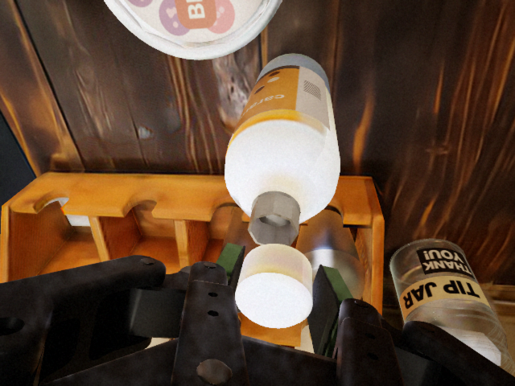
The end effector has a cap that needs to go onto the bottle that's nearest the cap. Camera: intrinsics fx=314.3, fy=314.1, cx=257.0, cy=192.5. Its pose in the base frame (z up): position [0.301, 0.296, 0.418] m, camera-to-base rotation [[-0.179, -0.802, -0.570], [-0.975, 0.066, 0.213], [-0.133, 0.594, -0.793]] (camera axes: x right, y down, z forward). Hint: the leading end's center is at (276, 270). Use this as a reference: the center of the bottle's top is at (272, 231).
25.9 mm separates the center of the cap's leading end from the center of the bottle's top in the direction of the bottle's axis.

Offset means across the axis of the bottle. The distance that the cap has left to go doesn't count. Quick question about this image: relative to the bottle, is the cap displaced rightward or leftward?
It's displaced rightward.
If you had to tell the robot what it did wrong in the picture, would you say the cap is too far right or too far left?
I'd say it's too far right.
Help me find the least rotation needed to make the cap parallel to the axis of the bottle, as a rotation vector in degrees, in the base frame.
[-1, -7, 0]
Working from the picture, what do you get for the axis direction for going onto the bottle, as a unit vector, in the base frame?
[0.00, 0.00, -1.00]
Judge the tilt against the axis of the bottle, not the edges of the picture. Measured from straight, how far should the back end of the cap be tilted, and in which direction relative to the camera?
7°, away from the camera
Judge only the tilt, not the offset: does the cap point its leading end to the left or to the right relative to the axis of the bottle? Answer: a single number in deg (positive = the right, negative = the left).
1
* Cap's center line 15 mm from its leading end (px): (273, 295)
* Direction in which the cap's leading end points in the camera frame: [0.14, -0.49, 0.86]
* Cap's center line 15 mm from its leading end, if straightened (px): (274, 298)
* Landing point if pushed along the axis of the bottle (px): (281, 233)
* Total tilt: 7°
